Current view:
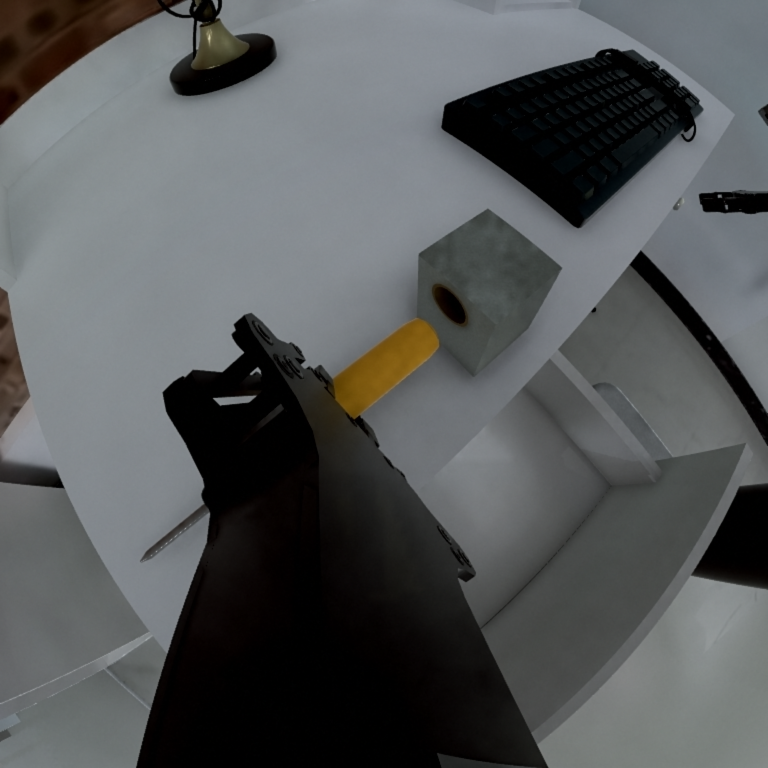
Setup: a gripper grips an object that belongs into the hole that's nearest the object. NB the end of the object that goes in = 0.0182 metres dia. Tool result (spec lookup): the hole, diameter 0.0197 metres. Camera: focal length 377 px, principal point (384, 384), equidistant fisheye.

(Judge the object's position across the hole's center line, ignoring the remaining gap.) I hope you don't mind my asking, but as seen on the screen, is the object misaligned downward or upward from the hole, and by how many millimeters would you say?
Downward, 3 mm
